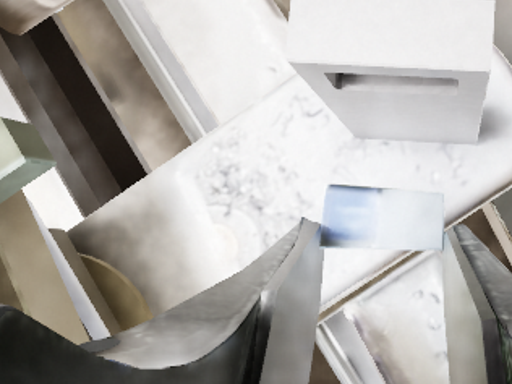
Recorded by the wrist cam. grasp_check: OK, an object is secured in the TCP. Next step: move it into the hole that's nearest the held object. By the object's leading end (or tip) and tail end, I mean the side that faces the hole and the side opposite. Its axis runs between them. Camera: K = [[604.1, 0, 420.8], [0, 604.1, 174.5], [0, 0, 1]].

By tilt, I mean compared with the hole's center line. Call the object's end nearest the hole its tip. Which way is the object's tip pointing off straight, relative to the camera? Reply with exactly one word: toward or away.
toward
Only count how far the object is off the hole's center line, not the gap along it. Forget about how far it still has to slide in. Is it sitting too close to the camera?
No
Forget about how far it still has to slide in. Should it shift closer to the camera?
Yes
